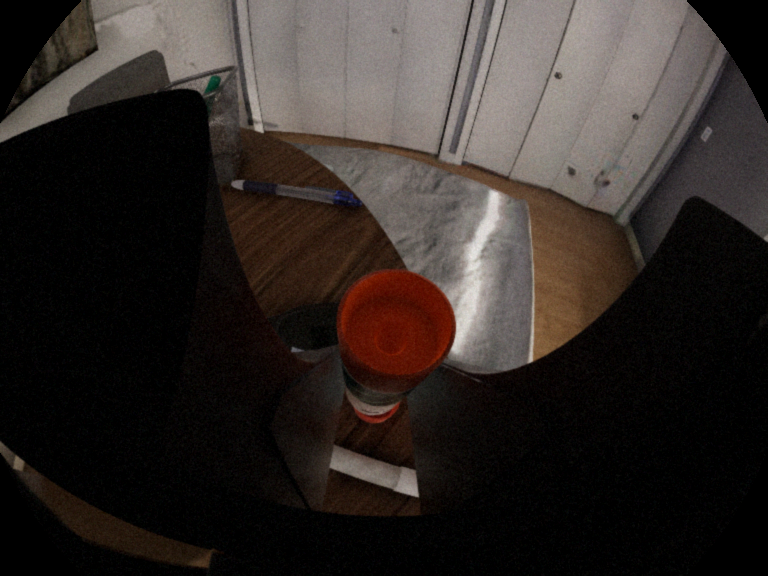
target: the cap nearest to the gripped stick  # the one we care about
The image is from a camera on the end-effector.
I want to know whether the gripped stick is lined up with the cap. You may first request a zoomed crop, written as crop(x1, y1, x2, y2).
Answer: crop(300, 330, 410, 440)
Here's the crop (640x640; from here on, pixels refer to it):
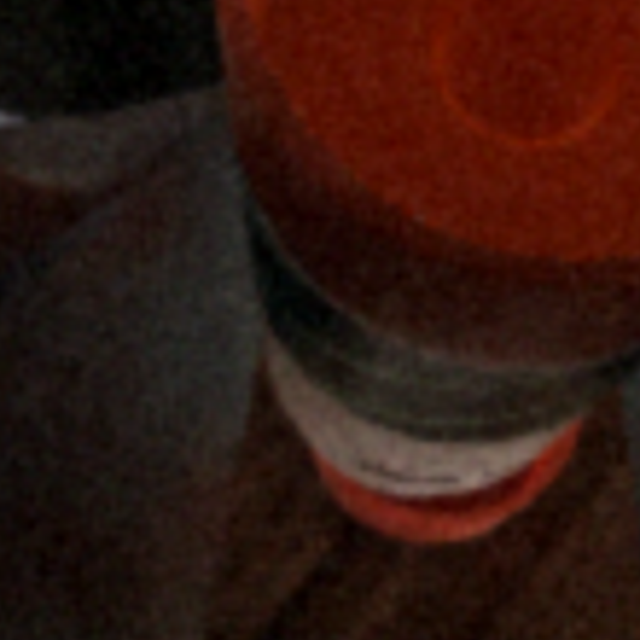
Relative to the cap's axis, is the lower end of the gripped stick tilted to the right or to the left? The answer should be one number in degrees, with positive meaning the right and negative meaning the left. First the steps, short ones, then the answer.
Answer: Lower end at (415, 370)
50 mm back along its center line: (462, 242)
If it were straight, that would be at (447, 235)
The difference has a component of 14.6 px to the right
At about 15.89 px/mm, that's 14.6 / 15.89 = 0.9 mm
Its top leans asin(0.9 / 50) = 1° that way, so its lower end points to the left
So: -1
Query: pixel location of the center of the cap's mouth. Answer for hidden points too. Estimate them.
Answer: (443, 387)
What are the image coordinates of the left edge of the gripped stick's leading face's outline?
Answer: (286, 365)
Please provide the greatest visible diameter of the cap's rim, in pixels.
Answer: 261
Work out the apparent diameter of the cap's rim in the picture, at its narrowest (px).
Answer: 245
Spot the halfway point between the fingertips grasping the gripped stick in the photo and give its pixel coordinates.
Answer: (441, 143)
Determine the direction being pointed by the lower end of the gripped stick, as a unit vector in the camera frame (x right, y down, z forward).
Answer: [-0.10, 0.50, 0.86]
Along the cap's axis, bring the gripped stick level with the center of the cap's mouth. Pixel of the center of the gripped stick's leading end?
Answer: (414, 376)
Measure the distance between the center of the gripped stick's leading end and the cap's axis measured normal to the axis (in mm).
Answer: 2.9
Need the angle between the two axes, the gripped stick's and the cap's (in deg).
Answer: 1
